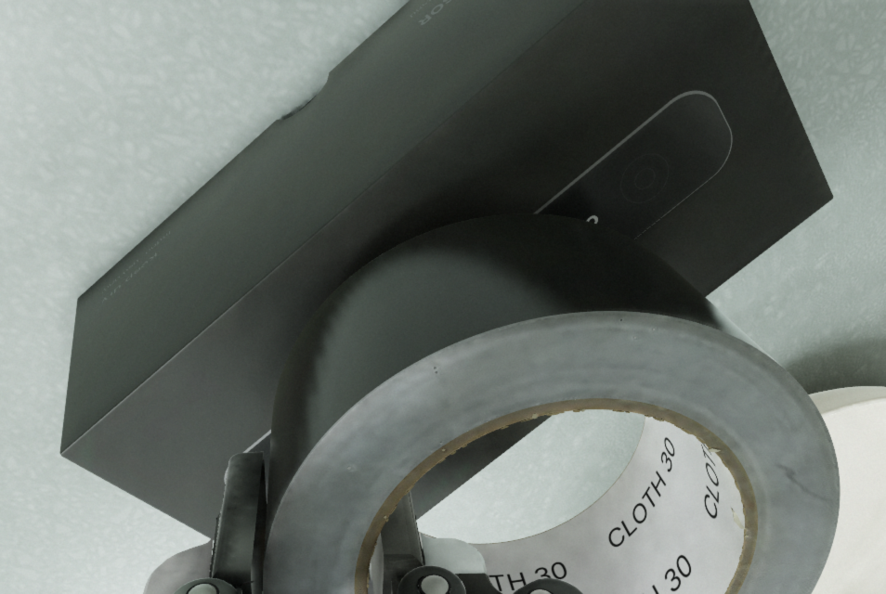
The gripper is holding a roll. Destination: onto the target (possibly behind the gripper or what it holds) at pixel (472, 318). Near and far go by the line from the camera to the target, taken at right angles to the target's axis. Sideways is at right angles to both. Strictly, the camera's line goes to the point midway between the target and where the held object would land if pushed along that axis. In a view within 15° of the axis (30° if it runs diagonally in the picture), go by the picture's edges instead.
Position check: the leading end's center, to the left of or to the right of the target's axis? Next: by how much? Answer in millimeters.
Left, 8 mm
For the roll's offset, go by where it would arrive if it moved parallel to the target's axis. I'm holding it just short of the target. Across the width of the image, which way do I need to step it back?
To the right.
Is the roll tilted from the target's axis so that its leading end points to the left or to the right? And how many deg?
Right, 5°
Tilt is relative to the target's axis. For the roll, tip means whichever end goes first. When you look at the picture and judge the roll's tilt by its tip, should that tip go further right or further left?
The tip should go further left.
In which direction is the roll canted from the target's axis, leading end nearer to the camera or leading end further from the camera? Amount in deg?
Further, 10°
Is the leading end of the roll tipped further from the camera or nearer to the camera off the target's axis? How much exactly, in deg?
Further, 10°
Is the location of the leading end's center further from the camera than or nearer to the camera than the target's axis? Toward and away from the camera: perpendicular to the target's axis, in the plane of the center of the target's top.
Further
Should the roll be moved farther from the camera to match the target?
No
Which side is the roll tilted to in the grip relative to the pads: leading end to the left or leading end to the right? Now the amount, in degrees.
0°
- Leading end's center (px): (501, 428)
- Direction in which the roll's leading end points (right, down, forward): [-0.13, -0.43, 0.90]
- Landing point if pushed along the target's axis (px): (467, 368)
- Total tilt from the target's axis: 11°
